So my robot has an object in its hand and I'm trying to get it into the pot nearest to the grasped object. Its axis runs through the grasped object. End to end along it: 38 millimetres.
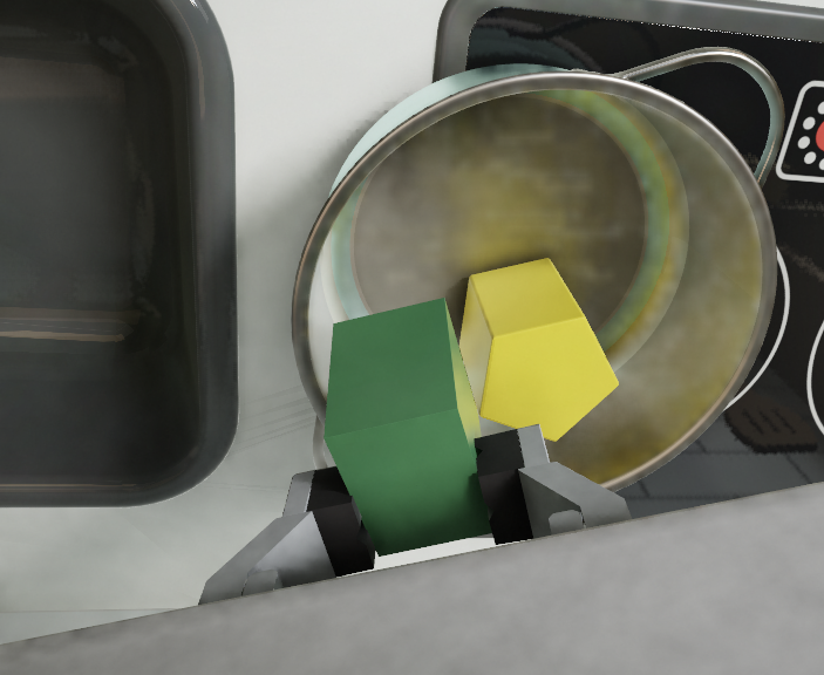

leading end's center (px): (409, 371)
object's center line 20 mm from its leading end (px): (412, 428)
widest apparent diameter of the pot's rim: 473 px
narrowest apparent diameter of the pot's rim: 404 px
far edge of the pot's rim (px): (586, 495)
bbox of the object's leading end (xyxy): [333, 297, 478, 436]
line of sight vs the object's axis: 39 degrees
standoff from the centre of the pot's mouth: 4.4 mm
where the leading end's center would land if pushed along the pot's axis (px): (408, 362)
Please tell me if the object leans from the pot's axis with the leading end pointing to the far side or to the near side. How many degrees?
6 degrees to the near side
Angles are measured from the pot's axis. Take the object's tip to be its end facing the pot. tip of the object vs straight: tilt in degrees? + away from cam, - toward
-6°
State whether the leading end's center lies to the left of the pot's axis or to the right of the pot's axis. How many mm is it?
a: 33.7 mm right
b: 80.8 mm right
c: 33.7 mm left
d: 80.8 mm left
c
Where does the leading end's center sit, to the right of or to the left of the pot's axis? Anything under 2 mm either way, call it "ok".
left
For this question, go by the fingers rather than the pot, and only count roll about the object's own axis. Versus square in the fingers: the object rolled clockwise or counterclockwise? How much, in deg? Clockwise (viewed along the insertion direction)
1 degree counterclockwise
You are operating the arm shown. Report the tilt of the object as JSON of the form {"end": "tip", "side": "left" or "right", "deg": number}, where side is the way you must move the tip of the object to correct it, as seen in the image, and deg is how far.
{"end": "tip", "side": "left", "deg": 5}
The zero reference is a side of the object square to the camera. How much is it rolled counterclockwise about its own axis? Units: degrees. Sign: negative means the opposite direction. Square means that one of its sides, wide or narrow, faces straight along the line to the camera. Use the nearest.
13
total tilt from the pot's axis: 8 degrees
